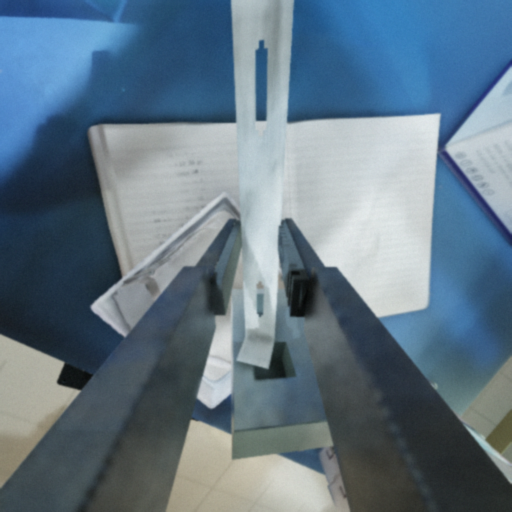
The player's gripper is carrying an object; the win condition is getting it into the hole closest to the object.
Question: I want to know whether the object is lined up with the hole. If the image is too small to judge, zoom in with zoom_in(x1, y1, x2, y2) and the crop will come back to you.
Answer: zoom_in(200, 230, 350, 380)
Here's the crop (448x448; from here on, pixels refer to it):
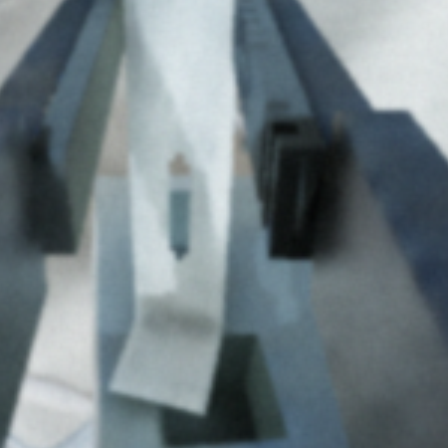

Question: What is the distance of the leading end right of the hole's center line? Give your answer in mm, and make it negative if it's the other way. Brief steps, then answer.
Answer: Leading end at [168, 361], hole at [214, 385]
Gap along the axis ≈ 2.6 mm
Pushed straight in, it lands at [167, 369]
Its miss has a component of 49.2 px left
Scale that way ≈ 4.94 px/mm
Offset = 49.2 / 4.94 = 10.0 mm
So: -10.0

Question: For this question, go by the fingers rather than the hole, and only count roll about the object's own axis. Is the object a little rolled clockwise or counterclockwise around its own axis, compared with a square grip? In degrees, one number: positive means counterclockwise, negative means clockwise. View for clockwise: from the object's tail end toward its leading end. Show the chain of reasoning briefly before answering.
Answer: Across its leading end, its midline runs from [124, 350] to [213, 372]
Square in the fingers, that would run from [121, 360] to [214, 362]
So it's rolled about 14° clockwise
So: -14

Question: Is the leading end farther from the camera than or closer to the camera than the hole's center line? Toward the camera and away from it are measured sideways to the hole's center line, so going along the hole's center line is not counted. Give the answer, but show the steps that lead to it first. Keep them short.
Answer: Leading end at [168, 361], hole at [214, 385]
Gap along the axis ≈ 2.6 mm
Pushed straight in, it lands at [167, 369]
Its miss has a component of 5.2 px farther from the camera
Scale that way ≈ 4.48 px/mm
Offset = 5.2 / 4.48 = 1.2 mm
So: Farther

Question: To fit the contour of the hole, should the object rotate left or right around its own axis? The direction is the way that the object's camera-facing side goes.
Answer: Right

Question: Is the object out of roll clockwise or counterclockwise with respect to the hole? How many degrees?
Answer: 22° clockwise

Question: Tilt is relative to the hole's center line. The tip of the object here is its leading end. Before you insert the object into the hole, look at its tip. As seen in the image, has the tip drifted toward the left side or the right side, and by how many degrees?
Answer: The right side, 5 degrees

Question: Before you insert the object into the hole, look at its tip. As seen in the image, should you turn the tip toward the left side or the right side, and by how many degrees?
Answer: The left side, 5 degrees
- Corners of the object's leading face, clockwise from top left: [137, 316], [221, 335], [204, 414], [109, 389]
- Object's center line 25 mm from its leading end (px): [167, 271]
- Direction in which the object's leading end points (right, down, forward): [0.01, 0.89, 0.45]
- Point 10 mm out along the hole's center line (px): [220, 352]
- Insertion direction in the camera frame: [-0.08, 0.89, 0.46]
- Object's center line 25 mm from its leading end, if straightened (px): [179, 272]
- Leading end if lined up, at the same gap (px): [215, 377]
